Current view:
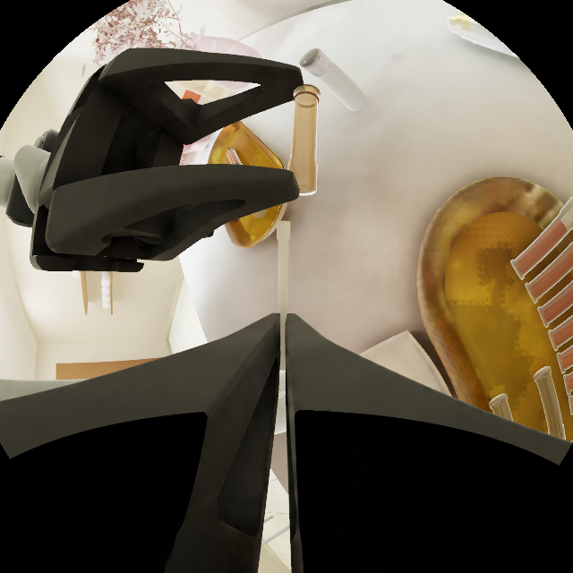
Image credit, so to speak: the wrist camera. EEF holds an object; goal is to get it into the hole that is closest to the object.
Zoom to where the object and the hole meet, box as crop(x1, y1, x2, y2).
crop(210, 150, 390, 330)
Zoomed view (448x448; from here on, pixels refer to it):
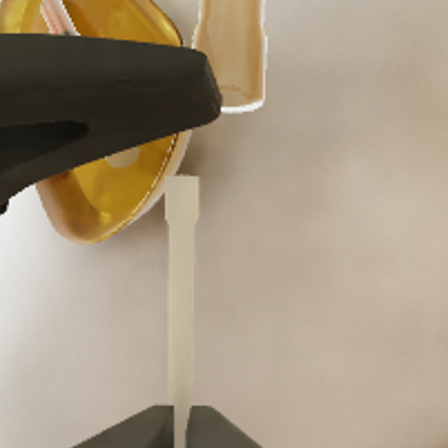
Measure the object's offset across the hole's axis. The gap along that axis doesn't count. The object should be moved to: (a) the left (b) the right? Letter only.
b
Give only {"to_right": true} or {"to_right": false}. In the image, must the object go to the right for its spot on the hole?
{"to_right": true}
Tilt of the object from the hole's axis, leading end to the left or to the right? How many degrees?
Left, 1°
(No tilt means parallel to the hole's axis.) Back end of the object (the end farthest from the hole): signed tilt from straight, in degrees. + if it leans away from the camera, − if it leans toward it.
10°
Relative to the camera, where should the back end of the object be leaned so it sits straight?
Toward the camera
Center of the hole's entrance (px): [226, 98]
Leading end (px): [182, 175]
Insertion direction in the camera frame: [0.03, -1.00, -0.08]
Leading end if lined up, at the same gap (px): [224, 176]
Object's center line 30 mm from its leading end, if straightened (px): [175, 426]
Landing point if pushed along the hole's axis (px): [184, 97]
